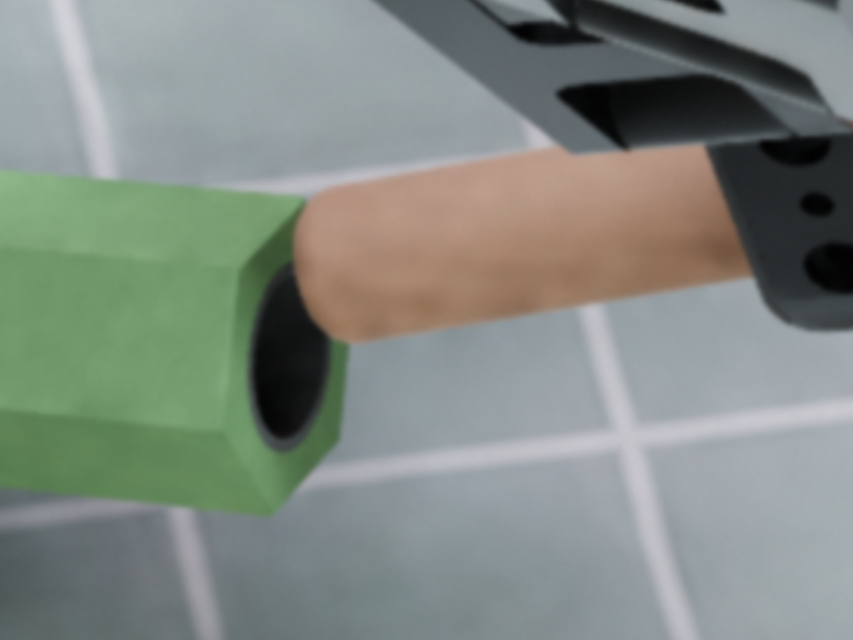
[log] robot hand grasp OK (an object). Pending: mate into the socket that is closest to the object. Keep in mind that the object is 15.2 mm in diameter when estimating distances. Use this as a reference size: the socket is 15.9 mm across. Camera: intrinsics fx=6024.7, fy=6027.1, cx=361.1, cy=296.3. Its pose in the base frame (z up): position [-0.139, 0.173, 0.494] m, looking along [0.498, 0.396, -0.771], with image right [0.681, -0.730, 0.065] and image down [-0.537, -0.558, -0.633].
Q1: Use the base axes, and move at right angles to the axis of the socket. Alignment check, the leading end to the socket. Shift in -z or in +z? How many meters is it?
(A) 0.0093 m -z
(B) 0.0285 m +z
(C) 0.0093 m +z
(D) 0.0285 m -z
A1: A
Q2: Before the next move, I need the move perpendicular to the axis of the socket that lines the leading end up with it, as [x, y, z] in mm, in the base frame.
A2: [-1.2, -4.0, -9.3]
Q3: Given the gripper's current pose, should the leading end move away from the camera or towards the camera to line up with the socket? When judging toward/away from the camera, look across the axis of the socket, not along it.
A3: away
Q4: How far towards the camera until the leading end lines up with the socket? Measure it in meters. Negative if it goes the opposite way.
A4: -0.0055
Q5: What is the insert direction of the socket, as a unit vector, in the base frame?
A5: [-0.36, 0.87, -0.33]
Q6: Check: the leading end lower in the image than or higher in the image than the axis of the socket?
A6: higher
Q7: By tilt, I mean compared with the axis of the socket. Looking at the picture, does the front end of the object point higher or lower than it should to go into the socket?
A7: lower
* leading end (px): (317, 269)
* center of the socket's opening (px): (290, 356)
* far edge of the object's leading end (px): (350, 272)
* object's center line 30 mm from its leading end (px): (604, 219)
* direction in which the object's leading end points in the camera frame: [-0.89, 0.15, 0.43]
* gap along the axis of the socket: 0.0046 m
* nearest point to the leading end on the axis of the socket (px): (333, 360)
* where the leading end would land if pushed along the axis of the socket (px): (274, 265)
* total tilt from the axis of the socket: 14 degrees
